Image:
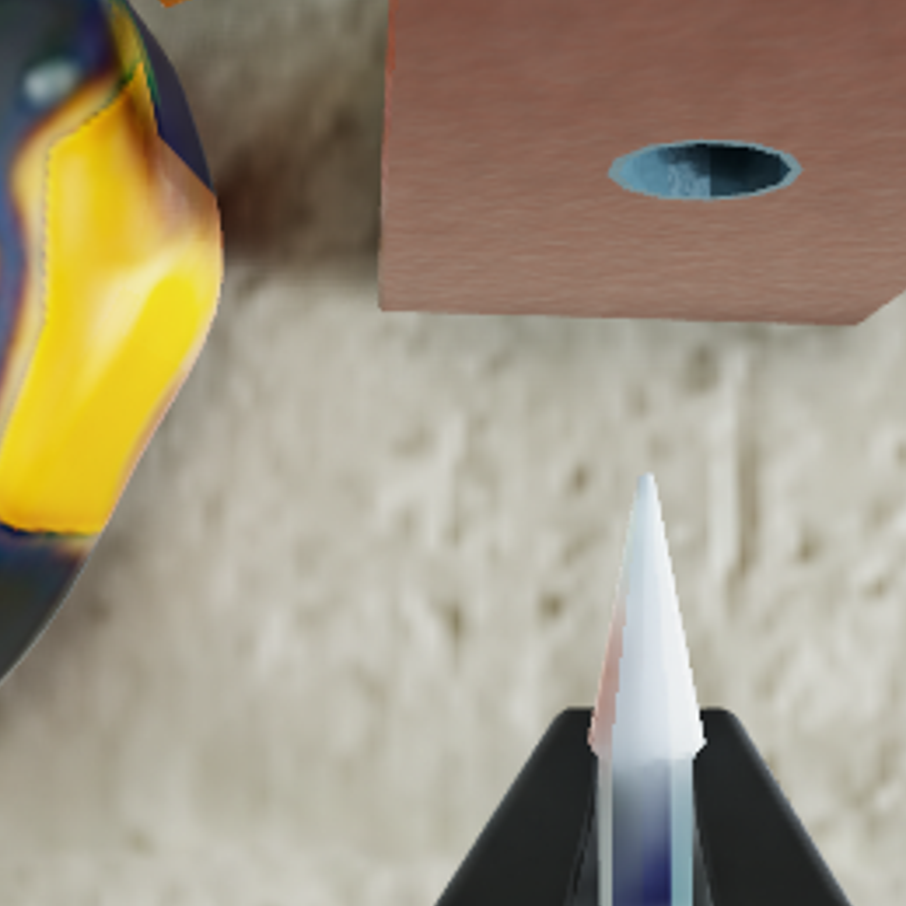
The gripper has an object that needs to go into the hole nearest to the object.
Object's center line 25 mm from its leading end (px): [646, 853]
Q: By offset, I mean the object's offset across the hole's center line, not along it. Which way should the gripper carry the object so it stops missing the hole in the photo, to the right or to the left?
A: It should carry it to the right.
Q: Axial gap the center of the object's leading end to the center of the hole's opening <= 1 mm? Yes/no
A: No
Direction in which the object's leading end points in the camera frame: [-0.01, -0.99, 0.16]
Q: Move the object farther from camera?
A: Yes
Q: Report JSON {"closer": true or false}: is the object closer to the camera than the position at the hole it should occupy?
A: {"closer": true}
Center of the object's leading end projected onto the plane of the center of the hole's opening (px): [643, 139]
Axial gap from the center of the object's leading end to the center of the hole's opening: 0.023 m
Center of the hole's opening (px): [705, 172]
